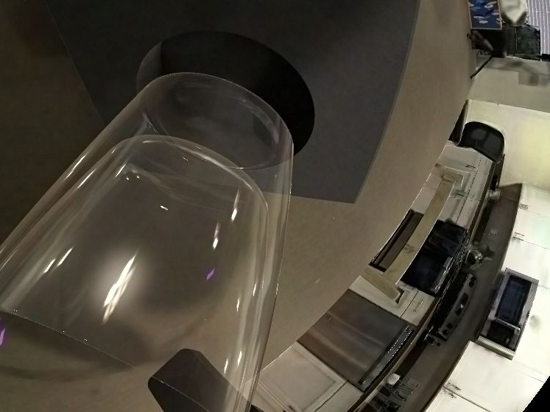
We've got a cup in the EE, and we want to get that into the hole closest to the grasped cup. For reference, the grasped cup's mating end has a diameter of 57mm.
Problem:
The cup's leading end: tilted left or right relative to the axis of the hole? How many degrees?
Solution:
Right, 2.7 degrees
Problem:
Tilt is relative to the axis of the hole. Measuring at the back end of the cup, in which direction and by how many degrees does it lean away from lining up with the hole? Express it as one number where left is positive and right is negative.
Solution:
+2.7°
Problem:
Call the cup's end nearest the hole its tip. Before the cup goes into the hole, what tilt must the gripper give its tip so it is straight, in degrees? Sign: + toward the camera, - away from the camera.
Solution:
-7.7°
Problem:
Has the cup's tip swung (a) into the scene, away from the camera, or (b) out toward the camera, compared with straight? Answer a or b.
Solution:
b
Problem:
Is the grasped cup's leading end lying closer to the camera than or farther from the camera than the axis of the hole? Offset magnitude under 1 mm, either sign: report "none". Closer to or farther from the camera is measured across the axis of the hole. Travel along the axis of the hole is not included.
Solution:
Farther
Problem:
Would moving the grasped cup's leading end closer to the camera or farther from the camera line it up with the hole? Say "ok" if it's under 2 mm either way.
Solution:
Closer
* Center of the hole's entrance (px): [220, 112]
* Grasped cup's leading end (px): [214, 131]
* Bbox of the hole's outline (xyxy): [136, 30, 314, 169]
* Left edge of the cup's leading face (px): [142, 100]
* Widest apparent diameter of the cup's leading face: 161 px
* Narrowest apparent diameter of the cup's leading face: 90 px
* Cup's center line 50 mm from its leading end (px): [142, 283]
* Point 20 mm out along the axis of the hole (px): [201, 162]
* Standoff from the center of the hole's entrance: 0.0053 m
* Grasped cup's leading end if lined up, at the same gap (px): [216, 124]
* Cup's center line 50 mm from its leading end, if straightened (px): [152, 285]
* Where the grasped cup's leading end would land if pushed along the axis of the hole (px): [218, 119]
